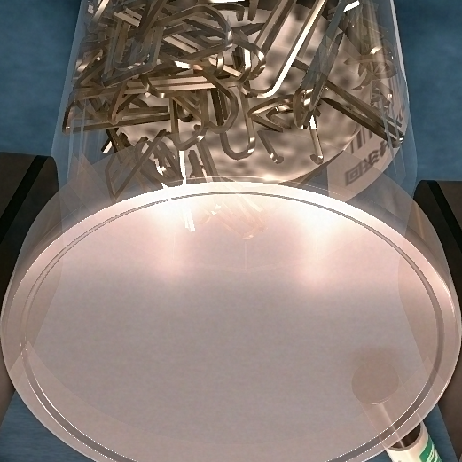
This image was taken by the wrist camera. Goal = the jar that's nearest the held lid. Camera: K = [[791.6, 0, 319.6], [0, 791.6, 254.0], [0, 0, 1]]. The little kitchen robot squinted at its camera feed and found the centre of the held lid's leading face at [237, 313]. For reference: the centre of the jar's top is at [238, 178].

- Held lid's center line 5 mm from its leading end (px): [237, 340]
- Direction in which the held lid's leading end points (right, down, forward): [-0.07, -0.64, 0.77]
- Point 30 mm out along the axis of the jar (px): [236, 354]
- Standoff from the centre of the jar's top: 23.7 mm
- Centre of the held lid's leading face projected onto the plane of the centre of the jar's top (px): [239, 179]
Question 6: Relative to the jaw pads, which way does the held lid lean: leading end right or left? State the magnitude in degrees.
0°
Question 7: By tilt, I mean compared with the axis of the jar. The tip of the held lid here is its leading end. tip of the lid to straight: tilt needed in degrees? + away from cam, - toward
-15°
